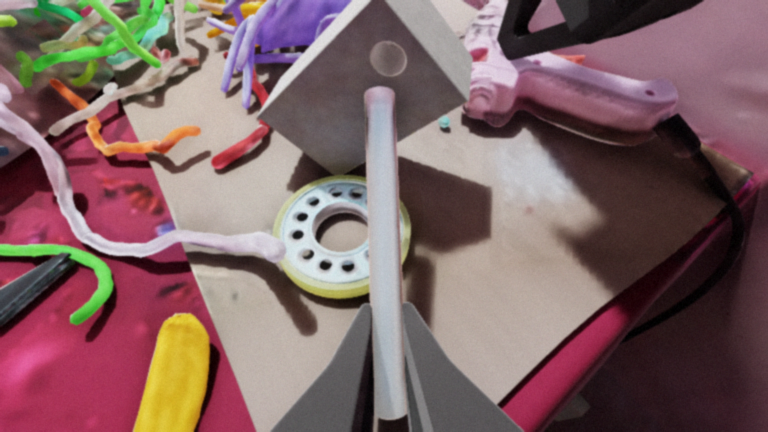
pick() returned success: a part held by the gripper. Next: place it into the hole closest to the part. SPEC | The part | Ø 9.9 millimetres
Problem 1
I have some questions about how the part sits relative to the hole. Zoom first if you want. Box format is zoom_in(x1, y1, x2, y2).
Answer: zoom_in(250, 0, 490, 240)
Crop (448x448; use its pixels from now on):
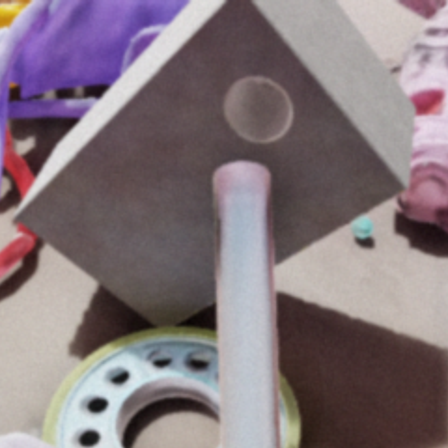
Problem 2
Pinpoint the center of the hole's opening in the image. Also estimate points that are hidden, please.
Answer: [258, 111]
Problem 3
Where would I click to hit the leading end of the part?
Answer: [241, 176]
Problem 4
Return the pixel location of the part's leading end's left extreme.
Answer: [213, 174]
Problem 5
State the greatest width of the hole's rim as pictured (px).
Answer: 65 px
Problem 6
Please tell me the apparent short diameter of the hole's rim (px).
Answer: 58 px
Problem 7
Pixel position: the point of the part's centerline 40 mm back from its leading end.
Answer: [249, 399]
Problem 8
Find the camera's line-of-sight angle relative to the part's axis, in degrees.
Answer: 61.4 degrees
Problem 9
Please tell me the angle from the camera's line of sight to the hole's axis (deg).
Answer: 32.4 degrees
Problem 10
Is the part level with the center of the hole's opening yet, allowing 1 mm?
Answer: No
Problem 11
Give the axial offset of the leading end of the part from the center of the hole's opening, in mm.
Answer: 14 mm
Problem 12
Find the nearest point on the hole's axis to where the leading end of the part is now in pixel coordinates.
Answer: [243, 155]
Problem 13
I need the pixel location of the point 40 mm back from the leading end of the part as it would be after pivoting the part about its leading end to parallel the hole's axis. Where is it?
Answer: [185, 347]
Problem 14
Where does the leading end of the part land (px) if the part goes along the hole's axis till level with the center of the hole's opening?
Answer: [256, 132]
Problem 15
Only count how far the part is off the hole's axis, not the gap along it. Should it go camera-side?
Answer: Yes.
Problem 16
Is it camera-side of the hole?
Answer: No.
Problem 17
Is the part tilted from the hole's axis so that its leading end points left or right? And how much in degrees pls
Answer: Left, 18.8 degrees
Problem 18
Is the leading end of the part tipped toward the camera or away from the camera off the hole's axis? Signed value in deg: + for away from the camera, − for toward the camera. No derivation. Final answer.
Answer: -22.0
